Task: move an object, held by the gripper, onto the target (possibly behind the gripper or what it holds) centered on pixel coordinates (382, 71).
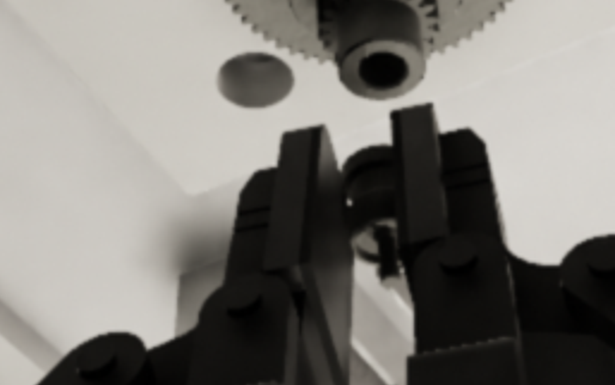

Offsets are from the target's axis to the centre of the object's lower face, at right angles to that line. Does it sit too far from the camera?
Yes.

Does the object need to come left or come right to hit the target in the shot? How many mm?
Right, 1.7 mm
